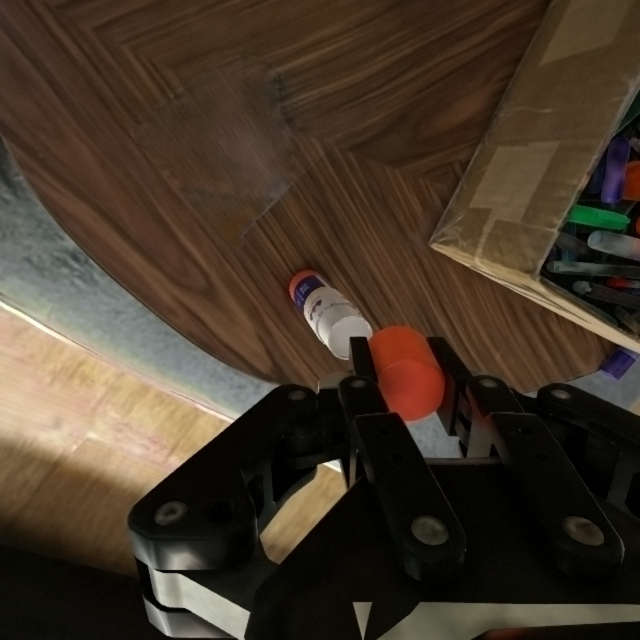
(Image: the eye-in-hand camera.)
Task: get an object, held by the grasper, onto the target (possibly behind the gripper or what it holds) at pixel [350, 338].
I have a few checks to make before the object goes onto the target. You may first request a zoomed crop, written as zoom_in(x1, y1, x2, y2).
zoom_in(290, 250, 500, 460)
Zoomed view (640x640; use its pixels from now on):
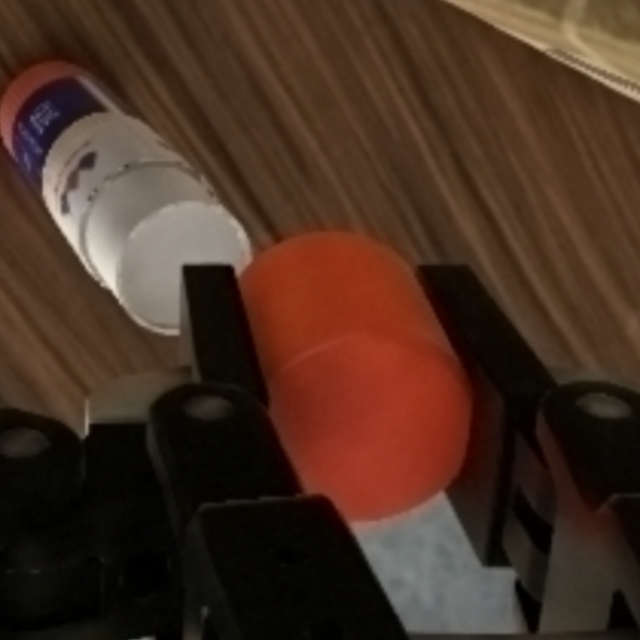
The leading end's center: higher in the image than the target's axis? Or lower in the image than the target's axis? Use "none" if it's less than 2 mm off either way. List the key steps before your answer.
Leading end at [321, 322], target at [184, 269]
Gap along the axis ≈ 45.2 mm
Pushed straight on, it lands at [207, 209]
Its miss has a component of 57.8 px up in the image
Scale that way ≈ 5.67 px/mm
Offset = 57.8 / 5.67 = 10.2 mm
Answer: higher
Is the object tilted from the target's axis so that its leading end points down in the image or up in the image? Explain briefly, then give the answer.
Leading end at [321, 322]
20 mm back along its center line: [353, 408]
If it were straight, that would be at [392, 392]
The difference has a component of 13.8 px down in the image
At about 7.63 px/mm, that's 13.8 / 7.63 = 1.8 mm
Its back end leans asin(1.8 / 20) = 5° that way, so its leading end points up in the image
Answer: up
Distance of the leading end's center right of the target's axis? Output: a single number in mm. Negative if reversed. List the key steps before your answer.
Leading end at [321, 322], target at [184, 269]
Gap along the axis ≈ 45.2 mm
Pushed straight on, it lands at [207, 209]
Its miss has a component of 20.9 px right
Scale that way ≈ 5.79 px/mm
Offset = 20.9 / 5.79 = 3.6 mm
Answer: 3.6
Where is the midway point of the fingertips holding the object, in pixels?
[319, 330]
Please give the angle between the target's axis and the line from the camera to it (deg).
29 deg
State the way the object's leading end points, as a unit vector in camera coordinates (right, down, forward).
[-0.03, -0.42, 0.91]
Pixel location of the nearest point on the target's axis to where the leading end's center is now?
[291, 394]
